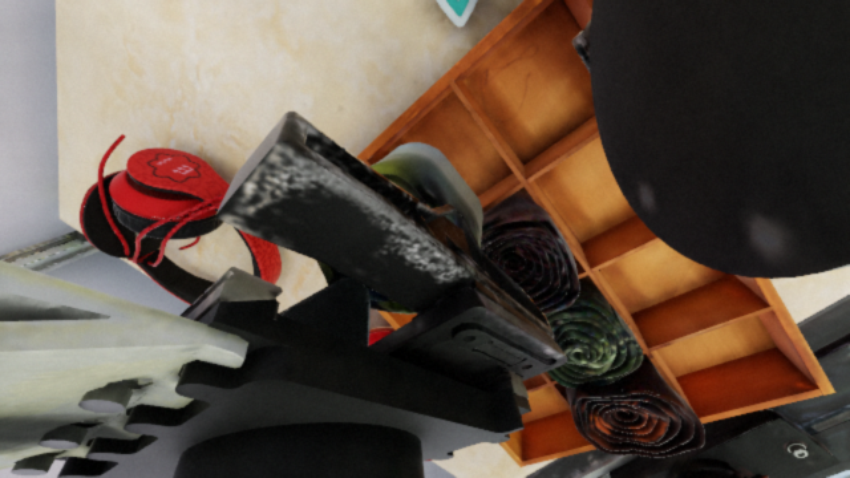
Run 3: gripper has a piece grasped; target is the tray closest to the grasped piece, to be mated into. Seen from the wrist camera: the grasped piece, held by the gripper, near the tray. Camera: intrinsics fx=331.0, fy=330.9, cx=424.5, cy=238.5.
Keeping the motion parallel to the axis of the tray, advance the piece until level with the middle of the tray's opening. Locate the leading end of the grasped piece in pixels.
(426, 196)
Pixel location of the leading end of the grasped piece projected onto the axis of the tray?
(431, 182)
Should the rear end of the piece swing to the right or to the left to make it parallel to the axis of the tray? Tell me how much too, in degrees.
left, 3°
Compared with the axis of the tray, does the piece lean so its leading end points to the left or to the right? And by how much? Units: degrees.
left, 3°
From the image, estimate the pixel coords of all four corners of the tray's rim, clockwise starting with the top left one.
(366, 160), (449, 83), (521, 182), (433, 241)
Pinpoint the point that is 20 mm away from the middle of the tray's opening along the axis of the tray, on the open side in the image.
(434, 177)
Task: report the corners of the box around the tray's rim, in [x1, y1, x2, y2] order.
[366, 83, 521, 241]
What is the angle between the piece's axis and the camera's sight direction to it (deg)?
25°
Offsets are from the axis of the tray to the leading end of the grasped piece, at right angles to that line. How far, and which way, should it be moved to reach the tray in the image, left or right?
11 mm right
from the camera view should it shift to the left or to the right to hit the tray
to the right
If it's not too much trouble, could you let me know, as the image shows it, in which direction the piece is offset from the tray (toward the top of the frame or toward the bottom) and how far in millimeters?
Toward the bottom of the frame, 20 mm
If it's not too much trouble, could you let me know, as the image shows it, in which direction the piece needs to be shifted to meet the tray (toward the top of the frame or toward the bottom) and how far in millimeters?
Toward the top of the frame, 20 mm
